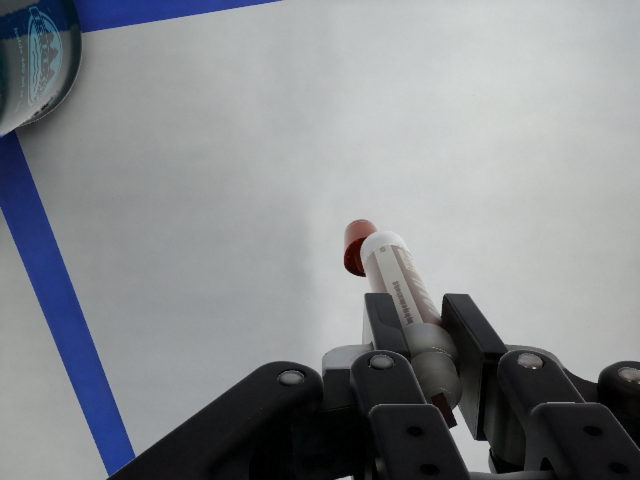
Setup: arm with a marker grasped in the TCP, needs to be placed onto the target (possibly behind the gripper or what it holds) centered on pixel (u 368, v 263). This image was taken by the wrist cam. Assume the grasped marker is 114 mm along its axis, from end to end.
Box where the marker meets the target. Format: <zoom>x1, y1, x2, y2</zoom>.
<zoom>320, 200, 430, 310</zoom>
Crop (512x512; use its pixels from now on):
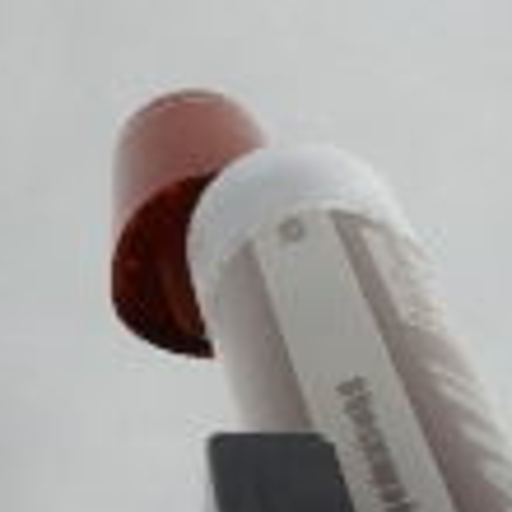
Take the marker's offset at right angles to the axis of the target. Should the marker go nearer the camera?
No
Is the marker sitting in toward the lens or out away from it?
in
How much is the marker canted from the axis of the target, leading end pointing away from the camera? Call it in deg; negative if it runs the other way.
7
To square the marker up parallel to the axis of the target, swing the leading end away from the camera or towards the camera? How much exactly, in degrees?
7° towards
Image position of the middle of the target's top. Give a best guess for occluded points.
x=223, y=297
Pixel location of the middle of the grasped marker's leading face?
x=295, y=243
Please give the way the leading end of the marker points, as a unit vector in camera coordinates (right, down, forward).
[-0.03, -0.30, 0.95]
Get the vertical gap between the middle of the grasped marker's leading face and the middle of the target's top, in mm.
8.5
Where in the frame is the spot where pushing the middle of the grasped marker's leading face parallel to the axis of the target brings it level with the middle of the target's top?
x=281, y=198
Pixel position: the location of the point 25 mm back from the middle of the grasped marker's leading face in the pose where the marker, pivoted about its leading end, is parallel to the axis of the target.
x=340, y=391
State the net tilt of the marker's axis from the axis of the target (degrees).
7
